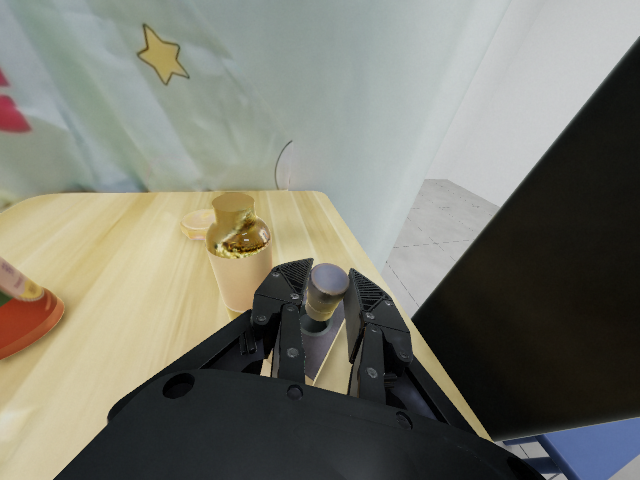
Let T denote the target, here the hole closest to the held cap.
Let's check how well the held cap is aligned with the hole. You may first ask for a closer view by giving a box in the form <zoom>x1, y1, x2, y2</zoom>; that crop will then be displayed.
<zoom>290, 260, 390, 360</zoom>
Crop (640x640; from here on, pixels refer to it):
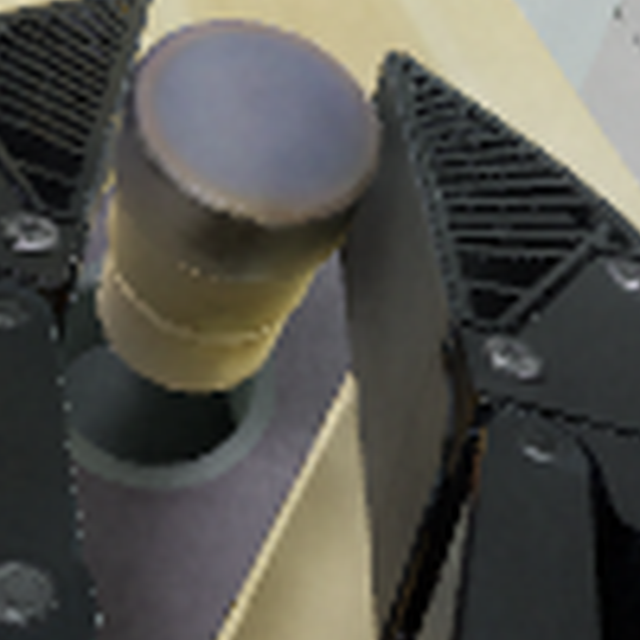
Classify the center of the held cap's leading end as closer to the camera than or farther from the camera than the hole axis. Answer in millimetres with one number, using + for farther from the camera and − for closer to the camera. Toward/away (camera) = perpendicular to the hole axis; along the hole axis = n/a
-0.1
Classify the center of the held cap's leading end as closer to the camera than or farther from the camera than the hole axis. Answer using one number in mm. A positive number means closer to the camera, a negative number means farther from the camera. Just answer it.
0.1
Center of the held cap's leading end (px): [187, 307]
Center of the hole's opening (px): [153, 361]
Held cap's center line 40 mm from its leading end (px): [245, 133]
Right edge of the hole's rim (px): [256, 385]
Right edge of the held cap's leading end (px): [275, 331]
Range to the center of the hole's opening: 20.6 cm
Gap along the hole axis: 16.7 mm
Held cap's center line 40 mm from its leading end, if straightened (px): [225, 133]
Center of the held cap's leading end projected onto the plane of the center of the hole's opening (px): [174, 366]
